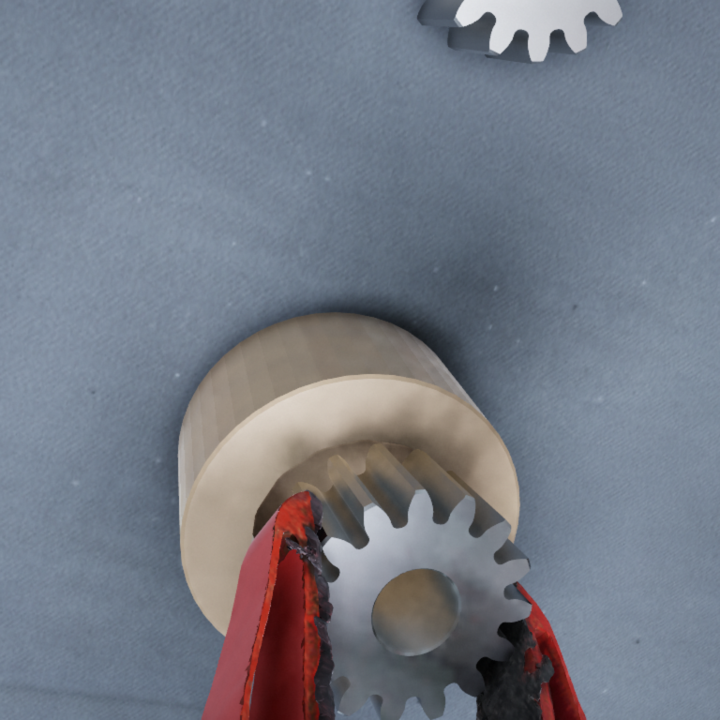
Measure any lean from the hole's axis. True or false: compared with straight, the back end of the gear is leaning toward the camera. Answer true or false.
true
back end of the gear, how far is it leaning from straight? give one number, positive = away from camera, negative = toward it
-8°
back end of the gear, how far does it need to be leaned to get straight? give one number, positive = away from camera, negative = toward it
+8°
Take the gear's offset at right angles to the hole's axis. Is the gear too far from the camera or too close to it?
Too close to the camera, by 2.9 mm.
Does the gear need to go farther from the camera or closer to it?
Farther from the camera, by 2.9 mm.
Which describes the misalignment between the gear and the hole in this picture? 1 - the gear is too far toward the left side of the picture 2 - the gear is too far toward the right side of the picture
2
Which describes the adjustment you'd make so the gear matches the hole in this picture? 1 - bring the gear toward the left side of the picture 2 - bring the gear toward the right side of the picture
1
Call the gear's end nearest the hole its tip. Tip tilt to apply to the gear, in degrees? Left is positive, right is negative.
-6°
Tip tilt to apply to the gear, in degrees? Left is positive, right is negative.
-6°
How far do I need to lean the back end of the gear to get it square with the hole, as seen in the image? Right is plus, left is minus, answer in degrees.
-6°
